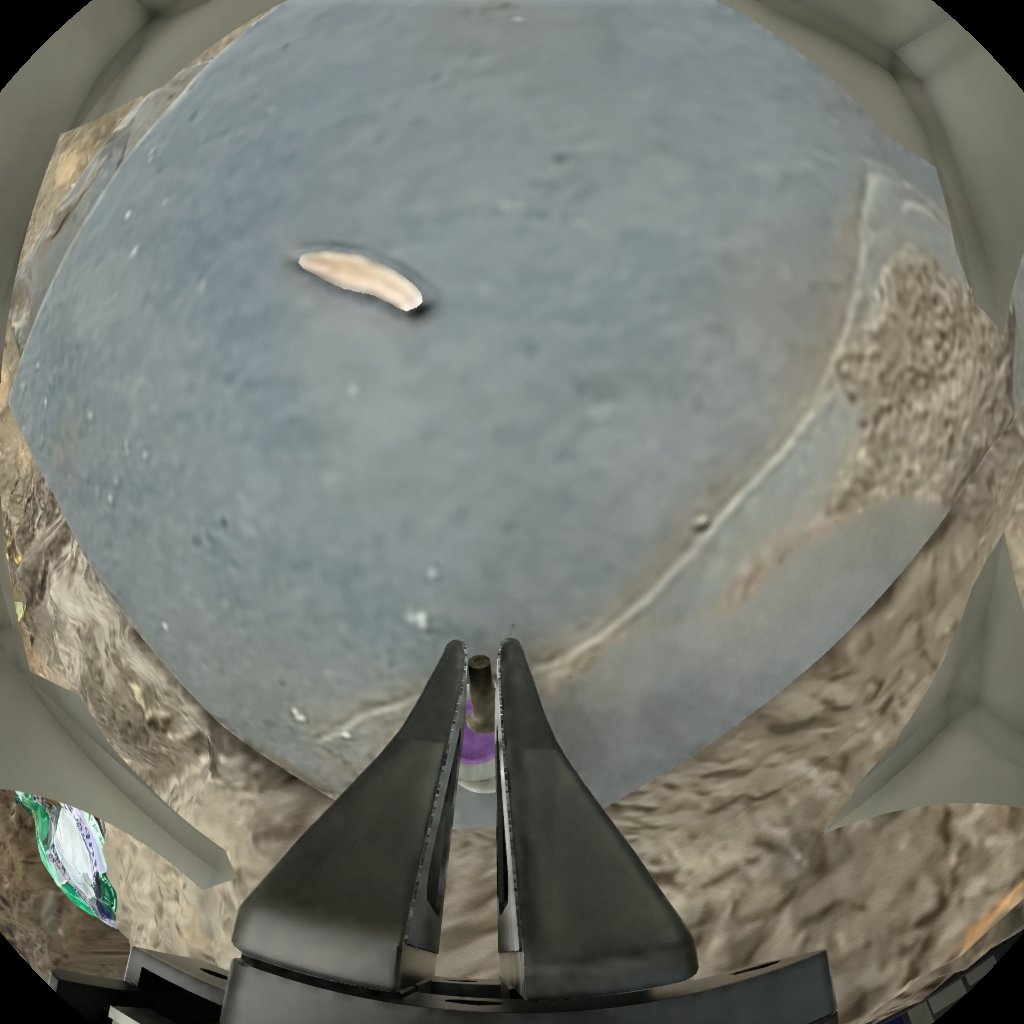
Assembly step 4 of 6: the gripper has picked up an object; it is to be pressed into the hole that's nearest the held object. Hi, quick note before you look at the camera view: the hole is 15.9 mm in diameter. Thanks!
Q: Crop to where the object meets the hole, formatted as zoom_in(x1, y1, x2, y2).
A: zoom_in(390, 610, 560, 780)
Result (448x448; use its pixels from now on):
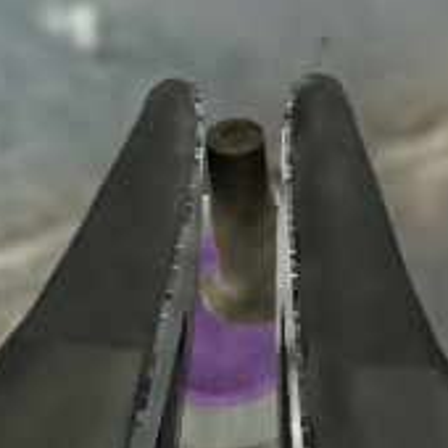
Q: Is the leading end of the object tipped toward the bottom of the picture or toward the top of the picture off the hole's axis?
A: Down
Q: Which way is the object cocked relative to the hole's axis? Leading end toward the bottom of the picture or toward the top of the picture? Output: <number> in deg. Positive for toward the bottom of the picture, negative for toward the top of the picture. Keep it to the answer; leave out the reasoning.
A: 29
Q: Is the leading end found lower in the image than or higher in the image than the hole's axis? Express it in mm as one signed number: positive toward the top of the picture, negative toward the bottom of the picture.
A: 1.6
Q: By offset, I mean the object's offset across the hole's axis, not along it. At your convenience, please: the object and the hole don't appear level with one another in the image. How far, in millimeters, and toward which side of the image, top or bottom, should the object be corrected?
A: Toward the bottom, 1.6 mm
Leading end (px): [252, 300]
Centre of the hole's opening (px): [218, 320]
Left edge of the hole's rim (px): [140, 317]
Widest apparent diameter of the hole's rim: 157 px
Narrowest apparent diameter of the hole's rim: 146 px
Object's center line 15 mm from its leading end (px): [240, 191]
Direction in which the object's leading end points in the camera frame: [0.04, 0.94, 0.35]
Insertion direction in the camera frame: [0.04, 0.64, 0.76]
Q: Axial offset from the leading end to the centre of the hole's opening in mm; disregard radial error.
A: Unclear from nearly end-on: roughly 0 to 7 mm. A look from the side would settle it.
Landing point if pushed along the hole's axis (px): [255, 305]
